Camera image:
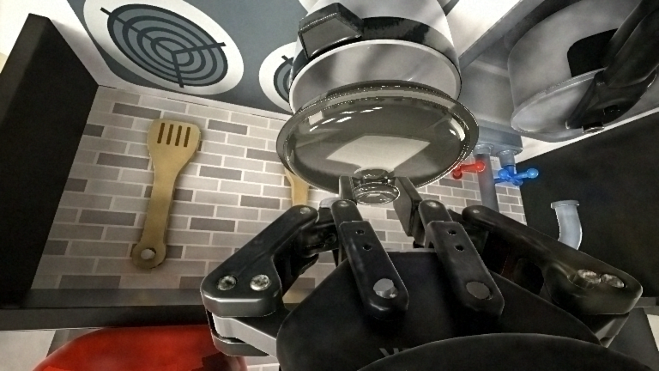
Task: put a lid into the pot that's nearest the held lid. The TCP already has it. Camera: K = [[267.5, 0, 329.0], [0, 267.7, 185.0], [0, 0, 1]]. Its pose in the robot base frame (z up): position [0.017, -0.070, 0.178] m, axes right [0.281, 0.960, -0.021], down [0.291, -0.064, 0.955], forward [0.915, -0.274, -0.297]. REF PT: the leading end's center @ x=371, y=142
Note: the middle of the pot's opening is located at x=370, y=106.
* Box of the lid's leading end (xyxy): [285, 78, 464, 177]
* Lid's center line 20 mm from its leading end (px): x=373, y=170
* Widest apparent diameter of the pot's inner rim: 164 px
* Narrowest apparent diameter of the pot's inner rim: 96 px
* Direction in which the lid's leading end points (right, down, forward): [0.01, -0.92, 0.39]
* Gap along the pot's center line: 38.3 mm
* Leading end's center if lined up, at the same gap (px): x=372, y=152
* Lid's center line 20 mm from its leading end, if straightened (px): x=372, y=171
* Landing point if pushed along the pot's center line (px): x=370, y=93

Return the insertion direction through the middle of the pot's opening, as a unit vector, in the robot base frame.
[0.00, 0.00, -1.00]

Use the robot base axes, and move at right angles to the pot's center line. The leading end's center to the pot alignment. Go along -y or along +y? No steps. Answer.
-y

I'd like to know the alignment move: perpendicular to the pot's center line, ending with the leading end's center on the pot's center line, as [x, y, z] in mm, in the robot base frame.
[16.0, -1.6, 0.0]

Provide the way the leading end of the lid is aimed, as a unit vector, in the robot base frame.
[0.09, -0.04, -1.00]

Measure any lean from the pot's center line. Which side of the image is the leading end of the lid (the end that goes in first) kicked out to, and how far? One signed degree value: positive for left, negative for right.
2°

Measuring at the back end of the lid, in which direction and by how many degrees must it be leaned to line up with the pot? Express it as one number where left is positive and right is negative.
+2°

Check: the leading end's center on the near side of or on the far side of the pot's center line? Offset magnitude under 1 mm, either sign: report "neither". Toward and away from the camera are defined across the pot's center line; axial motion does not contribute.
Near side

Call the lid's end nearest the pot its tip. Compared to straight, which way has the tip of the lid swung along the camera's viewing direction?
Away from the camera

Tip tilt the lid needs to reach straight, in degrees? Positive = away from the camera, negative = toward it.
-5°

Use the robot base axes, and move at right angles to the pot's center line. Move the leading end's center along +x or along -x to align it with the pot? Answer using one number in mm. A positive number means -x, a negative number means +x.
-16.0
